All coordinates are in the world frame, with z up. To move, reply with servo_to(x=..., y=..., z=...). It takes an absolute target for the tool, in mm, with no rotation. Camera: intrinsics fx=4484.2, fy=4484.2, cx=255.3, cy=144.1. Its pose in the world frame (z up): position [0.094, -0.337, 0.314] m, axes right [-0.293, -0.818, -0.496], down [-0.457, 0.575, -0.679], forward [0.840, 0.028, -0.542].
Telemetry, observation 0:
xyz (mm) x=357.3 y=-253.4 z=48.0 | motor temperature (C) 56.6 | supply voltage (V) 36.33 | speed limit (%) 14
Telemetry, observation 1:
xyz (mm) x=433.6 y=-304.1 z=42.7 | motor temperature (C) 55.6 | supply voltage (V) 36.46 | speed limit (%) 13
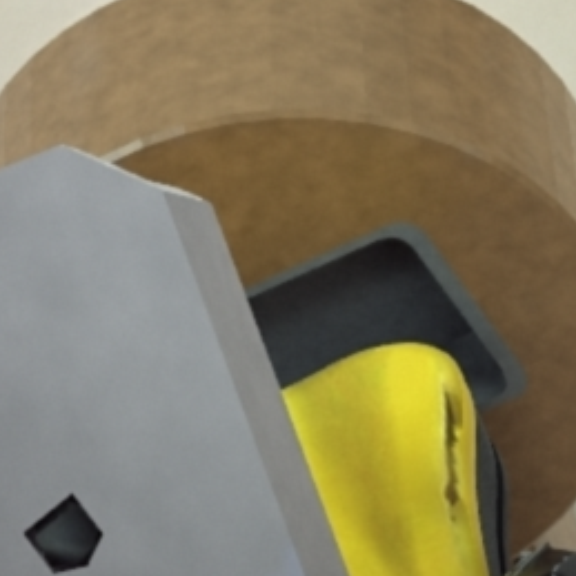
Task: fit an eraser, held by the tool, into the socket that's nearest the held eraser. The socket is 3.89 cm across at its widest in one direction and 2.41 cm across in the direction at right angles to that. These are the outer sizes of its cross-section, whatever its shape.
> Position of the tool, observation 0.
x=357.3 y=-253.4 z=48.0
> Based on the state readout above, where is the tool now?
x=433.6 y=-304.1 z=42.7
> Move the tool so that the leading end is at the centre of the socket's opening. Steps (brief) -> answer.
Now at x=433.6 y=-304.1 z=42.7
Move by x=5.8 y=-1.8 z=-0.1
x: 433.6 + 5.8 = 439.4
y: -304.1 - 1.8 = -305.9
z: 42.7 - 0.1 = 42.6
Answer: servo_to(x=439.4, y=-305.9, z=42.6)
